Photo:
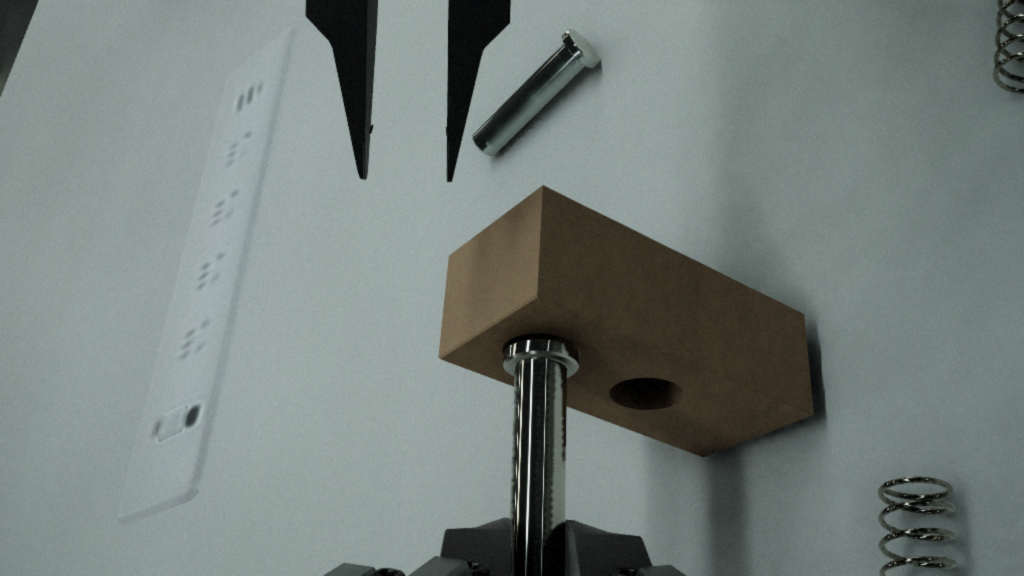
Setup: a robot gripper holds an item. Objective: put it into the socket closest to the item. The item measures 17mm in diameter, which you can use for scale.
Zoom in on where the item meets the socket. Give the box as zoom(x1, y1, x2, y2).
zoom(330, 126, 780, 576)
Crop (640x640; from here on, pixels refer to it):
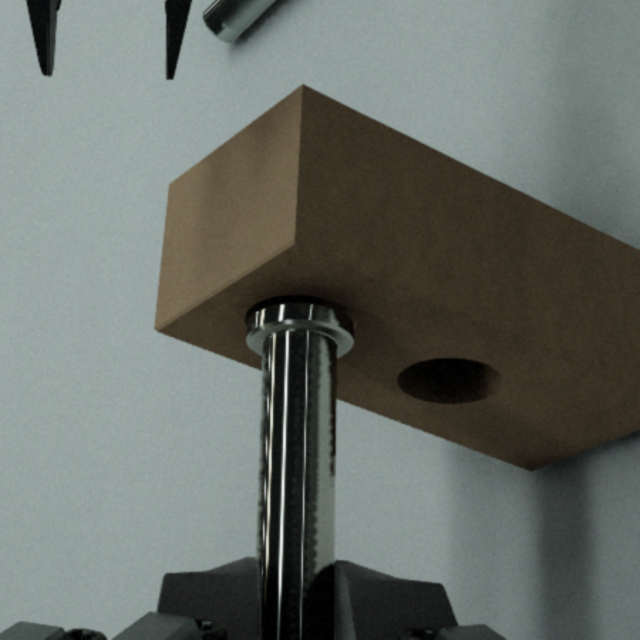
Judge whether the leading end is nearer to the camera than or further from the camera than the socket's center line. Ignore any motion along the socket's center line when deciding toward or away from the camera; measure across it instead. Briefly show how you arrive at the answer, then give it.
Leading end at [300, 323], socket at [300, 321]
Gap along the axis ≈ 2.4 mm
Pushed straight in, it lands at [300, 310]
Its miss has a component of 11.5 px nearer to the camera
Scale that way ≈ 2.93 px/mm
Offset = 11.5 / 2.93 = 3.9 mm
Answer: Nearer
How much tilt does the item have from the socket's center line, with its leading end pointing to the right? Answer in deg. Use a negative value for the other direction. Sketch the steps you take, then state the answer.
Leading end at [300, 323]
30 mm back along its center line: [296, 506]
If it were straight, that would be at [291, 502]
The difference has a component of 4.8 px to the right
At about 6.7 px/mm, that's 4.8 / 6.7 = 0.7 mm
Its back end leans asin(0.7 / 30) = 1° that way, so its leading end points to the left
Answer: -1
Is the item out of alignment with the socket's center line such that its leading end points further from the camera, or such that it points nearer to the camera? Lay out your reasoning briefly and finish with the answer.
If it were straight, the item would be seen about 62° from end-on
It's seen about 66° from end-on
Its back end leans 66 - 62 = 4° further from the camera, so its leading end points nearer to the camera
Answer: Nearer
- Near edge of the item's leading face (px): [301, 301]
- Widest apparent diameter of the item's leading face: 107 px
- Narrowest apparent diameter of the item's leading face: 44 px
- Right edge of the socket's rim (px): [356, 324]
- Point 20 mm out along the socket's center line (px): [294, 435]
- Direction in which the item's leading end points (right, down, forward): [0.03, -0.88, 0.46]
